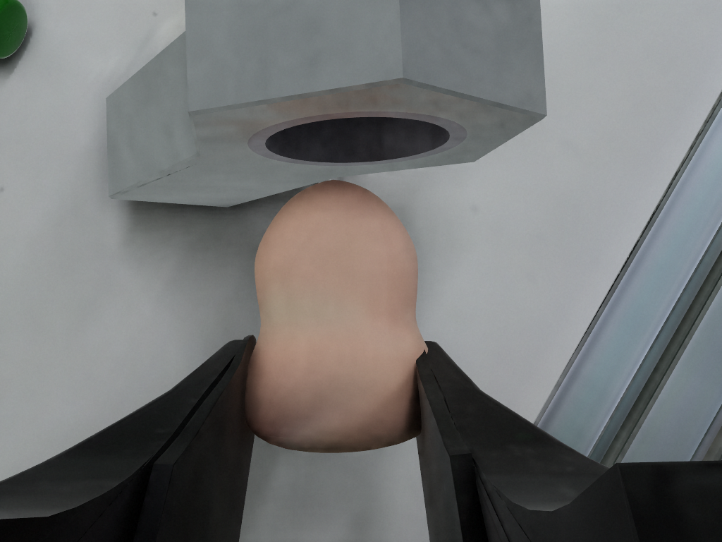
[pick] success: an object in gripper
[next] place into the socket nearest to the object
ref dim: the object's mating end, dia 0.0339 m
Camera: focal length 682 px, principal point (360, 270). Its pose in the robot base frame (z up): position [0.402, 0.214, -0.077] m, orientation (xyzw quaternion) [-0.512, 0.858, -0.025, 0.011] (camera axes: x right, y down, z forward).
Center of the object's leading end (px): (332, 179)
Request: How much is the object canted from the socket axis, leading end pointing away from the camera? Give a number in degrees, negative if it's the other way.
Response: 0.5
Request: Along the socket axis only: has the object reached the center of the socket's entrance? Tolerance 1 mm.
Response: No
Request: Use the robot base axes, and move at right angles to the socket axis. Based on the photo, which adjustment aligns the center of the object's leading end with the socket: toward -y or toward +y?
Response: -y
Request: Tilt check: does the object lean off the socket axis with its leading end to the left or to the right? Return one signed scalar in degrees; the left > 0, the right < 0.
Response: 0.2
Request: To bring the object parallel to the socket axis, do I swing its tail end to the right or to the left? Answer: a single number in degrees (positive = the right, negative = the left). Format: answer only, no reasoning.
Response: -0.2
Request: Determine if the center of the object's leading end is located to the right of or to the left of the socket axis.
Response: Left
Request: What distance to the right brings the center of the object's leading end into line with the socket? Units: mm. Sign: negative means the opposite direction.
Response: 5.5
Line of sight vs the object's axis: 78.7°
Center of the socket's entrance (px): (357, 142)
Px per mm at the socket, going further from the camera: 1.2
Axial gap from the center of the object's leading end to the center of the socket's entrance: 6.1 mm
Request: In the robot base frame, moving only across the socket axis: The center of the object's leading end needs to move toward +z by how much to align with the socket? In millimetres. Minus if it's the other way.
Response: 6.5
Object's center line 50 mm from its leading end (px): (343, 418)
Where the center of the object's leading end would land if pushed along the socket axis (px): (331, 151)
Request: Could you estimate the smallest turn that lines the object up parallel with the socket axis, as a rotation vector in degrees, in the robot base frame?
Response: [0, 0, 0]
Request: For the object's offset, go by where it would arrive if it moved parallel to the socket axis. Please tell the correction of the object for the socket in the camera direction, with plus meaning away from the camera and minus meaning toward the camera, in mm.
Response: -6.5 mm
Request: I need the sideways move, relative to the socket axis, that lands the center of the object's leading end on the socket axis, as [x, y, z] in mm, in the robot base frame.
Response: [-2.4, -5.0, 6.5]
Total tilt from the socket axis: 0.5°
